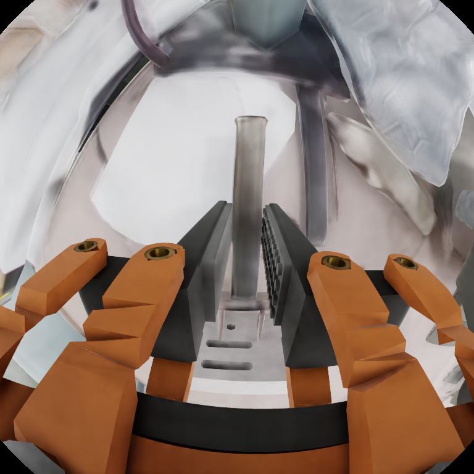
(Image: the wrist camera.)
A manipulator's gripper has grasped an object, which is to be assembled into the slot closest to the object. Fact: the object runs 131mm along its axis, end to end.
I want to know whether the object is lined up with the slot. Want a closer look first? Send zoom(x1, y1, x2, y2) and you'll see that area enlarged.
zoom(100, 170, 310, 380)
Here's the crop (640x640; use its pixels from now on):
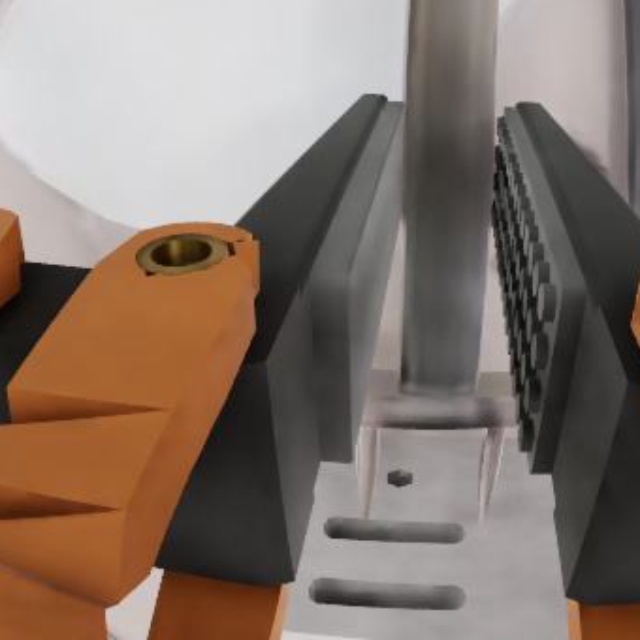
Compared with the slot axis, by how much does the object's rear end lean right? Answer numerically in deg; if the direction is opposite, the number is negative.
+1
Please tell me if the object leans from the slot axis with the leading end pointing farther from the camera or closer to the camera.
Closer
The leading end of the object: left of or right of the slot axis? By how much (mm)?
Right, 6 mm
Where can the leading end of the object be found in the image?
(423, 521)
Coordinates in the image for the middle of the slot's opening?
(393, 531)
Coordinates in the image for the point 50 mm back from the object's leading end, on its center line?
(434, 301)
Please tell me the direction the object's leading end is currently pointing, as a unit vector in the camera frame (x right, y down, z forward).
[-0.04, 0.98, 0.20]
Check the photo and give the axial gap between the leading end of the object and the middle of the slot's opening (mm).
4 mm
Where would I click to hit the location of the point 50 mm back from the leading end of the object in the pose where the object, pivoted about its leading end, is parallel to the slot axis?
(430, 309)
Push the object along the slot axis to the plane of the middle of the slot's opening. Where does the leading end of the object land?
(422, 534)
